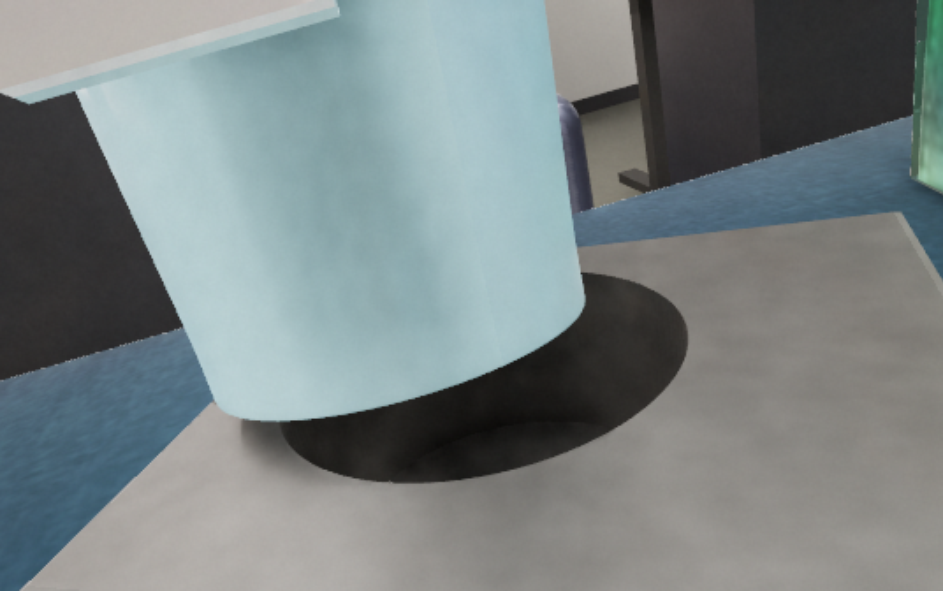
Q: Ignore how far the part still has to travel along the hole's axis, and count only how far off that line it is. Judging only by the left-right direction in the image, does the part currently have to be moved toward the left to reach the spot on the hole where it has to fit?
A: No
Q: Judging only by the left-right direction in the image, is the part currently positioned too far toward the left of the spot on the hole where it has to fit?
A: Yes
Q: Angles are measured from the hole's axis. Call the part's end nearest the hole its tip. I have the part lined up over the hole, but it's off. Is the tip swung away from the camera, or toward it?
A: Toward the camera.
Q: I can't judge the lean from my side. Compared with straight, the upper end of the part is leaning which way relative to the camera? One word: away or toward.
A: away
